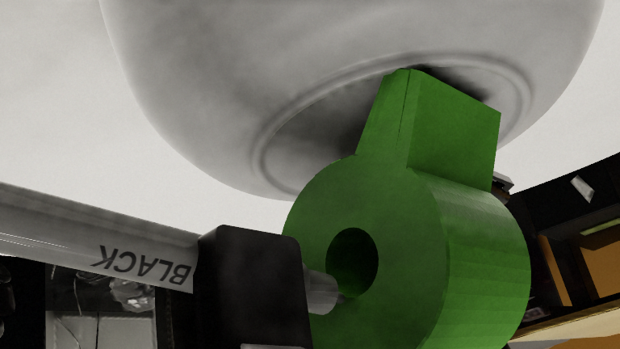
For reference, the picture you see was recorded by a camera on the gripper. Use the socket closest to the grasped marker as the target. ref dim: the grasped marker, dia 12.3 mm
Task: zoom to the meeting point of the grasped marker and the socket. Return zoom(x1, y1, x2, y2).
zoom(270, 169, 450, 349)
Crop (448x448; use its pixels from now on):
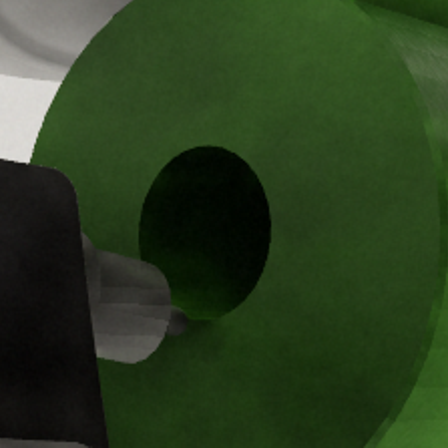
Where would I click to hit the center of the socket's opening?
(202, 231)
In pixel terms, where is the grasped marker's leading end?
(183, 323)
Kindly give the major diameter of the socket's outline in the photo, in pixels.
174 px
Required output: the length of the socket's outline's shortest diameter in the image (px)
131 px
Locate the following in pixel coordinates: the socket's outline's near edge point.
(271, 235)
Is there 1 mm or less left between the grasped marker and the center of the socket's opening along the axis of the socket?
yes
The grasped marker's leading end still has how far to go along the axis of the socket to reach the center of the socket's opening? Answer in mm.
0.8 mm
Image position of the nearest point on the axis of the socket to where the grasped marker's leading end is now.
(196, 231)
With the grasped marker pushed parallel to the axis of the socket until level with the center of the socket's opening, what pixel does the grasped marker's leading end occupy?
(189, 323)
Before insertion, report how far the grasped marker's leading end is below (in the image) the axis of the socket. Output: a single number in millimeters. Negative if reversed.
+9.0
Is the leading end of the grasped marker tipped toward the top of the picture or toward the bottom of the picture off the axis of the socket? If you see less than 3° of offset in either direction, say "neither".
down
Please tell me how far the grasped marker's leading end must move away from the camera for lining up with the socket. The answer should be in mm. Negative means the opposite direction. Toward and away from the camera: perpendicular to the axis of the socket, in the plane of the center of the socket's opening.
-0.9
